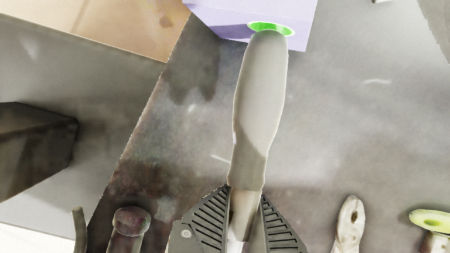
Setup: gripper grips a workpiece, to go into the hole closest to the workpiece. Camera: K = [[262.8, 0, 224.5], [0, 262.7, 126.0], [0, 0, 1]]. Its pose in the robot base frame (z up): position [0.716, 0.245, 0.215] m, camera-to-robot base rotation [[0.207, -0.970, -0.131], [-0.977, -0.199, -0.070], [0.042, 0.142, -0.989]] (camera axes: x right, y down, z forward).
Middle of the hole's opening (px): (270, 29)
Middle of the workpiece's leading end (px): (270, 33)
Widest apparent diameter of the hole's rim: 43 px
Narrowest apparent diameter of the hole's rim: 11 px
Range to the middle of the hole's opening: 19.3 cm
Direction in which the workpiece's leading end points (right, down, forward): [0.21, -0.97, 0.10]
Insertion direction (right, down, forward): [0.21, -0.97, -0.13]
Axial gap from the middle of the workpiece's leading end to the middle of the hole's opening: 2 mm
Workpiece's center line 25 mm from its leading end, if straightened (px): (262, 69)
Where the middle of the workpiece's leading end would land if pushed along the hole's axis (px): (271, 30)
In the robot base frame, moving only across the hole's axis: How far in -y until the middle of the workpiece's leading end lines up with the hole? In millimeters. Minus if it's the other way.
-1
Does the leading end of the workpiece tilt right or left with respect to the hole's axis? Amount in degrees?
1° left
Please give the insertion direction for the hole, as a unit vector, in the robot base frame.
[1.00, 0.00, 0.00]
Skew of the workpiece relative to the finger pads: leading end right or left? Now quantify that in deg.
3° left
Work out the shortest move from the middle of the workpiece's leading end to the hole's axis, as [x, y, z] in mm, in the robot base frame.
[0.0, 0.9, 1.8]
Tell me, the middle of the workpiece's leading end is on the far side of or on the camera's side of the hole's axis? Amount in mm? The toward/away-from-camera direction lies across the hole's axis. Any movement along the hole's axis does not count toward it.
Hard to tell from this view: somewhere between 5 mm to the camera's side and 7 mm to the far side. I'd look again from closer, or from another side.
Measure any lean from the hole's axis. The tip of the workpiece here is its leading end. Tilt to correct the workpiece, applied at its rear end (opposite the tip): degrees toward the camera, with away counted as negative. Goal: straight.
-13°
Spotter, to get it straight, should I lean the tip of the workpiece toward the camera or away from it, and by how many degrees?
Toward the camera, 13°
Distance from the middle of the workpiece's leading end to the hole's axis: 2 mm
